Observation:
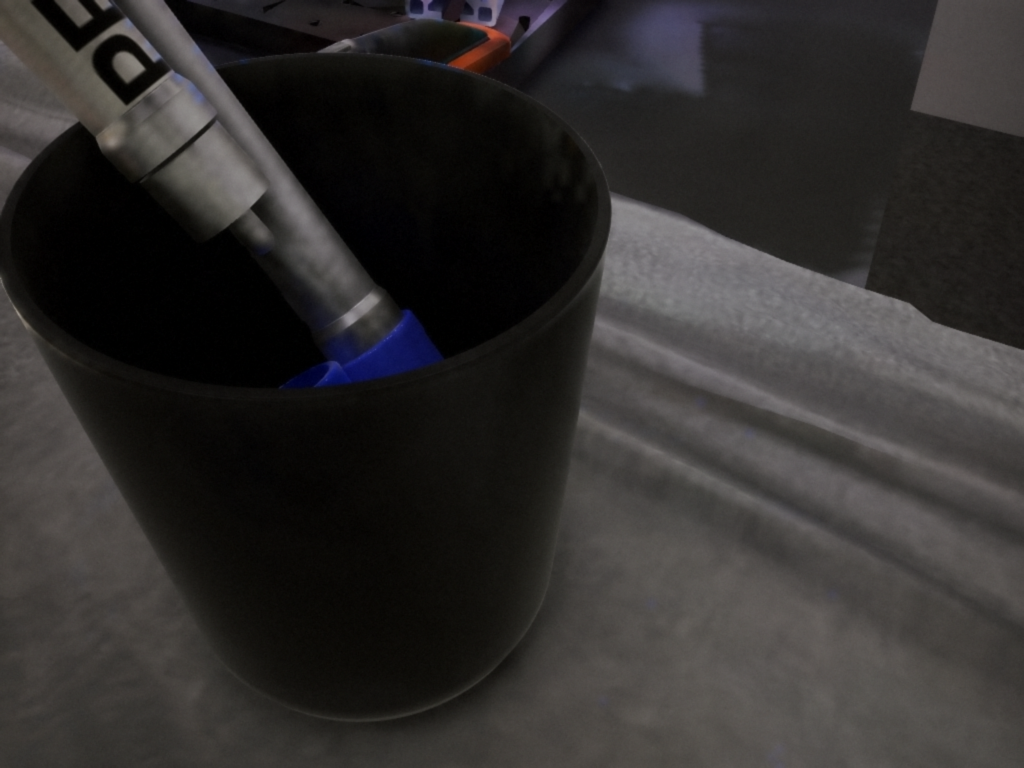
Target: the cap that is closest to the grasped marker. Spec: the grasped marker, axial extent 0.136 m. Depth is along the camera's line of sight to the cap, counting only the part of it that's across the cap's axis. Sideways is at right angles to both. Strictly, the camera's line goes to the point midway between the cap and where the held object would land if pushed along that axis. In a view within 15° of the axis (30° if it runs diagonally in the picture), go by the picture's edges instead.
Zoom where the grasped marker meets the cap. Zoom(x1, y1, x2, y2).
zoom(0, 0, 590, 590)
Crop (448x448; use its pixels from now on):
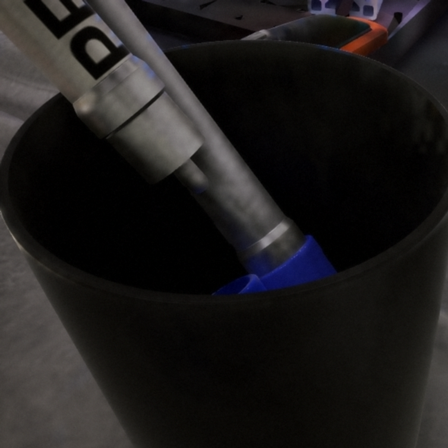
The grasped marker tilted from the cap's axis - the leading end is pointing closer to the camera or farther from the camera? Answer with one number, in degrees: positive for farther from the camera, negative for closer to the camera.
8.1
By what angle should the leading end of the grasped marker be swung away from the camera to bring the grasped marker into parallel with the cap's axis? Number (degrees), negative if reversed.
-8.1
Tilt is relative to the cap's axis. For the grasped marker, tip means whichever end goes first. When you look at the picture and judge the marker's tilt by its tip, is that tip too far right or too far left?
The tip is too far right.
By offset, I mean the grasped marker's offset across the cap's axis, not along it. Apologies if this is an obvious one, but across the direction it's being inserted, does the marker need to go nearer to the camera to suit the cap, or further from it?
further
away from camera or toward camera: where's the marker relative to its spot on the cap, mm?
toward camera, 5.3 mm
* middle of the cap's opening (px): [220, 298]
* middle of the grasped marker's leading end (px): [204, 190]
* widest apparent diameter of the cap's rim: 73 px
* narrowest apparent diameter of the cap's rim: 14 px
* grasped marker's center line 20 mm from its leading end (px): [127, 106]
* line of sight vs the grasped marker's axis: 78.5°
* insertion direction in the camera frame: [0.50, 0.80, 0.34]
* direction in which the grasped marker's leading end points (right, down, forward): [0.55, 0.68, 0.48]
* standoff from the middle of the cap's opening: 20.3 mm
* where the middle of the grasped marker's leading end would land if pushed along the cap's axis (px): [263, 274]
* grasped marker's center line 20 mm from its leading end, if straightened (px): [140, 98]
